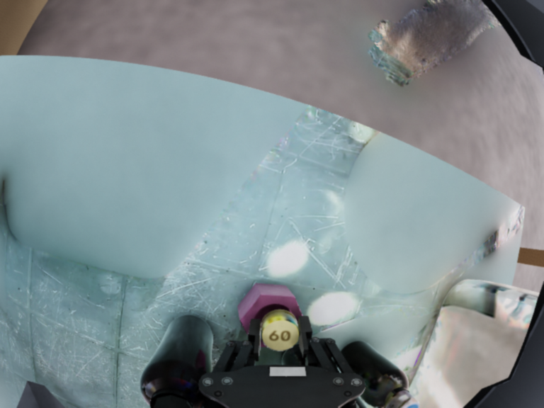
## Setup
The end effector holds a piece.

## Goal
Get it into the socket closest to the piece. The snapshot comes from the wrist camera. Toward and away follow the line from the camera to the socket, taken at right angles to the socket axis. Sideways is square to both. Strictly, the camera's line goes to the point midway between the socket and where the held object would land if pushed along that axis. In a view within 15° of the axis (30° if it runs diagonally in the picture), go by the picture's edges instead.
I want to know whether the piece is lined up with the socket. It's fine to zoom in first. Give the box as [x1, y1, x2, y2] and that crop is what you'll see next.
[240, 270, 340, 370]
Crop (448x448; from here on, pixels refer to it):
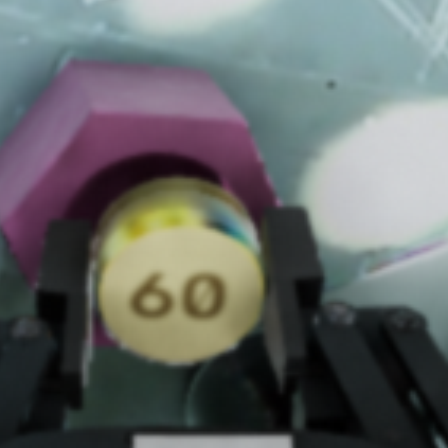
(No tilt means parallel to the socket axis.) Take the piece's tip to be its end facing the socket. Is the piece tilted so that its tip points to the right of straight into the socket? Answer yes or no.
yes
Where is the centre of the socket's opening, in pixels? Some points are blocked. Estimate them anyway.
(151, 237)
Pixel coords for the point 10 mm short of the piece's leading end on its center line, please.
(177, 275)
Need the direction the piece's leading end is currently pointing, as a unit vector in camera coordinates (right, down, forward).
[-0.01, -0.01, 1.00]
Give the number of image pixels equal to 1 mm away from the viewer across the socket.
4.9
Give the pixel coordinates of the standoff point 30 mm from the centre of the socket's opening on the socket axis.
(188, 316)
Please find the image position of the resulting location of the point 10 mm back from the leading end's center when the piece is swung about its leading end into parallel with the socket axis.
(188, 273)
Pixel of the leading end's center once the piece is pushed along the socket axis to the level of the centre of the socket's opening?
(169, 235)
